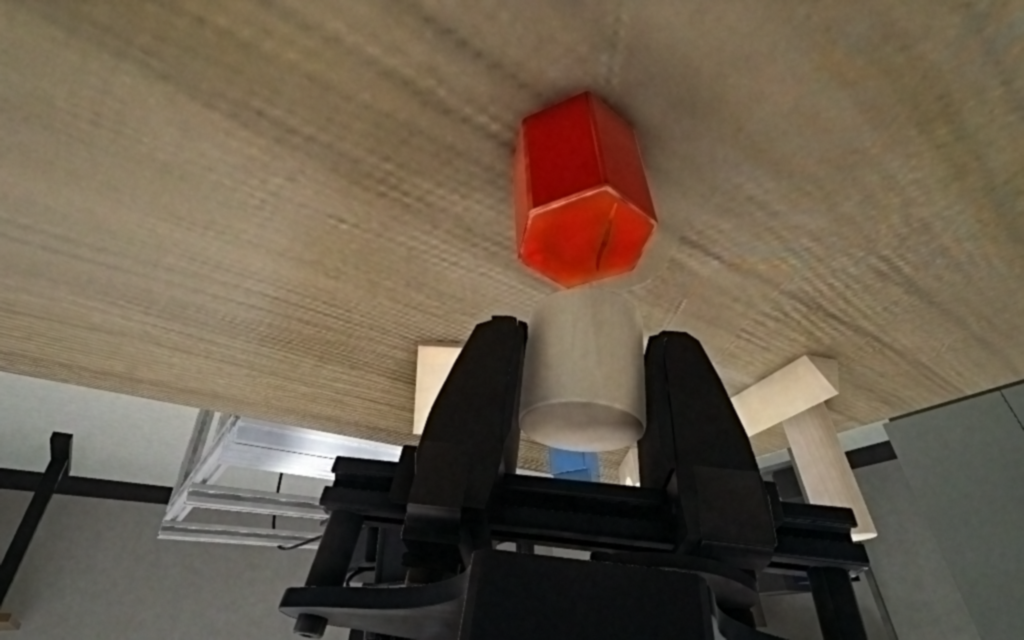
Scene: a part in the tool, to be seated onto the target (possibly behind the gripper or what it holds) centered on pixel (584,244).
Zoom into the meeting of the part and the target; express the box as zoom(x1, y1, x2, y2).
zoom(430, 40, 880, 490)
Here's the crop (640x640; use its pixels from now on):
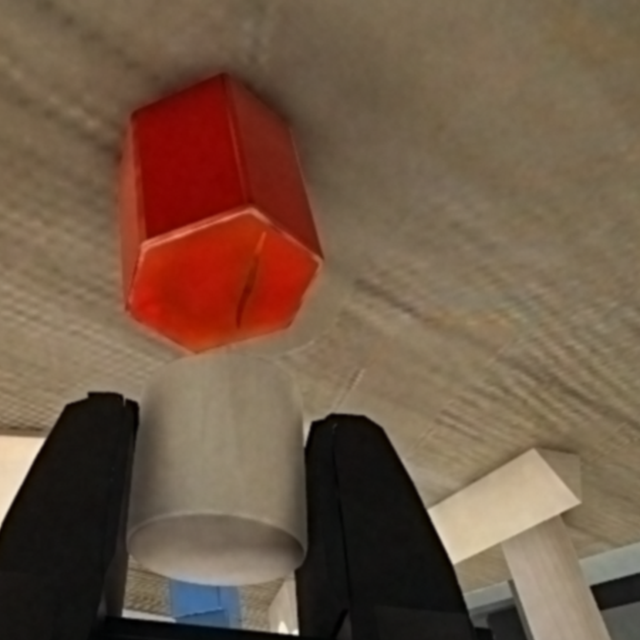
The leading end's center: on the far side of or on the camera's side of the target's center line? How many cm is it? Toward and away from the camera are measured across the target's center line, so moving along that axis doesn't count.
0.15 cm to the far side
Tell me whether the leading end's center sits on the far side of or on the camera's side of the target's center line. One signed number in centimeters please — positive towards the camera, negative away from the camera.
-0.15
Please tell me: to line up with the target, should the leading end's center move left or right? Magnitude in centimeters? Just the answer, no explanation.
0.29 cm right
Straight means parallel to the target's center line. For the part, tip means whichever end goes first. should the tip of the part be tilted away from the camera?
no
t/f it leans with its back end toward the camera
true
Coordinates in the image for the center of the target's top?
x=219, y=290
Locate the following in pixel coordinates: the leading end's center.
x=220, y=400
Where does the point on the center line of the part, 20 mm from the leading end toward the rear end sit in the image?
x=216, y=498
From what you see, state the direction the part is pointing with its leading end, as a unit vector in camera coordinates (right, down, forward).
[0.12, -0.82, 0.56]
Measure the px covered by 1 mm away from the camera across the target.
3.3
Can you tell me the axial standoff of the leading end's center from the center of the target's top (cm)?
2.50
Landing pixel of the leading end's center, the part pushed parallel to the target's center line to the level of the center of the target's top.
x=206, y=297
